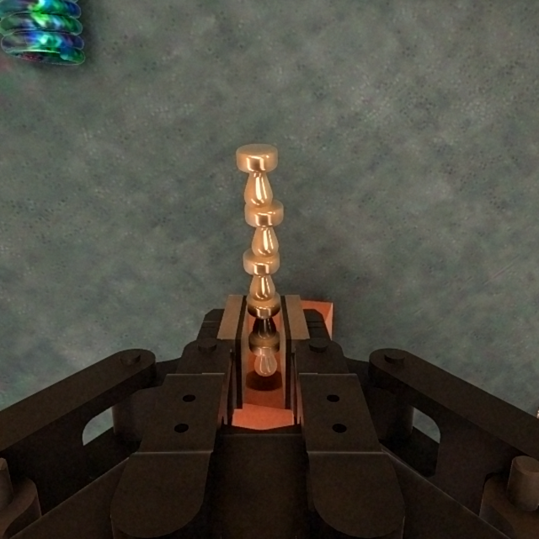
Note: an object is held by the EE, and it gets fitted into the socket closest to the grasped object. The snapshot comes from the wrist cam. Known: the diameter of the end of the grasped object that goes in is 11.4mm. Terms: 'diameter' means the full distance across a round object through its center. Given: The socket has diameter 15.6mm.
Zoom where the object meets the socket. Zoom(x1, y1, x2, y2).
zoom(180, 260, 350, 430)
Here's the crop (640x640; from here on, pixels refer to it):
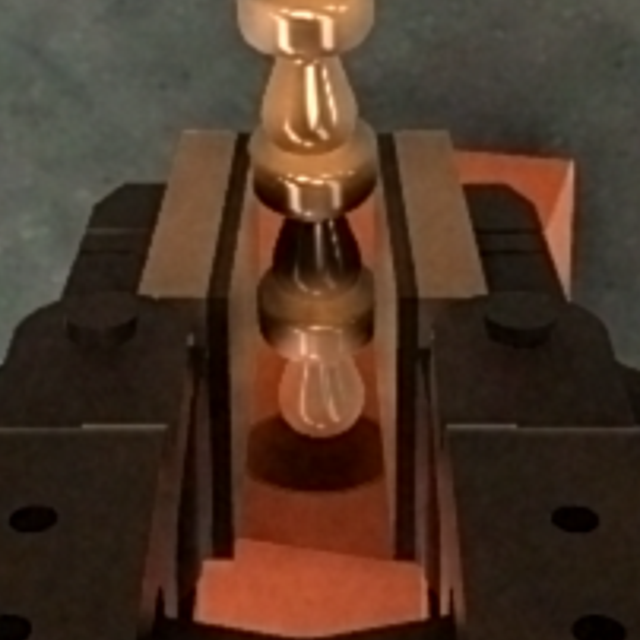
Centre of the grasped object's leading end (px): (322, 415)
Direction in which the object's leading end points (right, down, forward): [0.02, 0.85, 0.52]
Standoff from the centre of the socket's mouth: 5.9 mm
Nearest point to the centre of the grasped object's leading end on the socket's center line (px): (318, 397)
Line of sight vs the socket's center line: 59.2°
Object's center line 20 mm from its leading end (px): (316, 255)
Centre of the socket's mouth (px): (318, 449)
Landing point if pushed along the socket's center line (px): (322, 468)
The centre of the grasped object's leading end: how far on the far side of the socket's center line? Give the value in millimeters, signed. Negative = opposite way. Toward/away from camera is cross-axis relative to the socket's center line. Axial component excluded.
-3.6
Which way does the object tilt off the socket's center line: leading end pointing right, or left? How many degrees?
1.2° right
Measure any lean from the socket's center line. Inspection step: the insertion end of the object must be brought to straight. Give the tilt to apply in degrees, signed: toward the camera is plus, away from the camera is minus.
14.2°
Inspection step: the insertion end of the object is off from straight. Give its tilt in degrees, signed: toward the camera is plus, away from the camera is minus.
-14.2°
